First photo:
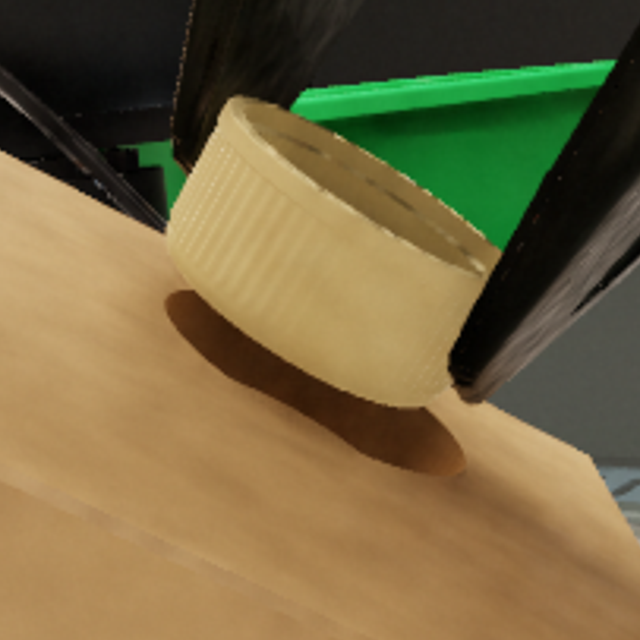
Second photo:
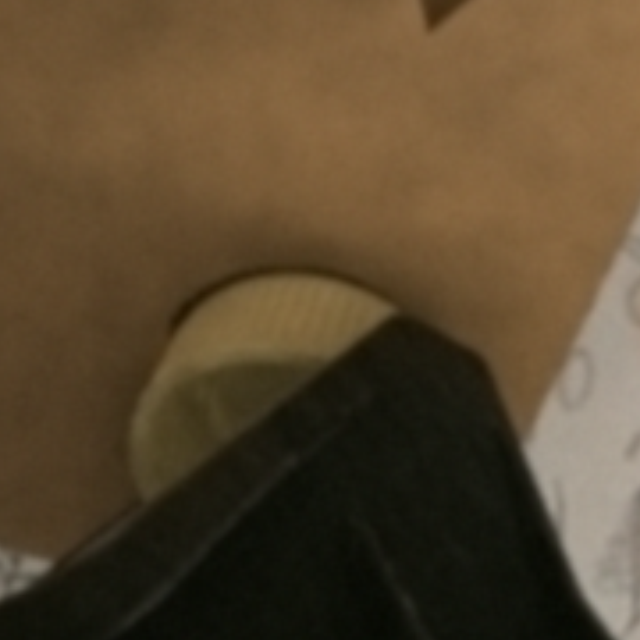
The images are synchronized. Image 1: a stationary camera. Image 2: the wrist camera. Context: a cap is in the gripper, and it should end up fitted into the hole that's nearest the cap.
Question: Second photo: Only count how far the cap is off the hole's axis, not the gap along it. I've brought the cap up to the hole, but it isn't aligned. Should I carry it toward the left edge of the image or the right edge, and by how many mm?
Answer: The left edge, 1 mm
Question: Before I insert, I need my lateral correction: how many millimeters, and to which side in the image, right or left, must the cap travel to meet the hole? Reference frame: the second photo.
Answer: 1 mm, left
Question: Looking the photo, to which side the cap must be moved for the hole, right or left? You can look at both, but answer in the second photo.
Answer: Left
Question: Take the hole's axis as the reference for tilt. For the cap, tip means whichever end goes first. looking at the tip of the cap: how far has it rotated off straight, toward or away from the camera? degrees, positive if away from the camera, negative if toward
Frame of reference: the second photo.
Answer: -2.1°
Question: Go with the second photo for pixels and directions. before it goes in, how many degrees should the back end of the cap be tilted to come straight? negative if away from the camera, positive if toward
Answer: +2.1°
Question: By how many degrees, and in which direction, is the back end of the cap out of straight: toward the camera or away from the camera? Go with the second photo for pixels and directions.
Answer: 2.1°, away from the camera
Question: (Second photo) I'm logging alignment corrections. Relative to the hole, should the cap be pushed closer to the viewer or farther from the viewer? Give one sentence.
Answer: It should be pushed farther from the viewer.
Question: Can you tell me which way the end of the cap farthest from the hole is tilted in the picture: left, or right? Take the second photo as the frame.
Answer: Left
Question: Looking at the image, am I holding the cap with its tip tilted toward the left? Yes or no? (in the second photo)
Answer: No
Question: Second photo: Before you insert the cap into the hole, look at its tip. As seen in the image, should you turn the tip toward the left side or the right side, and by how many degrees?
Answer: The left side, 2.9 degrees
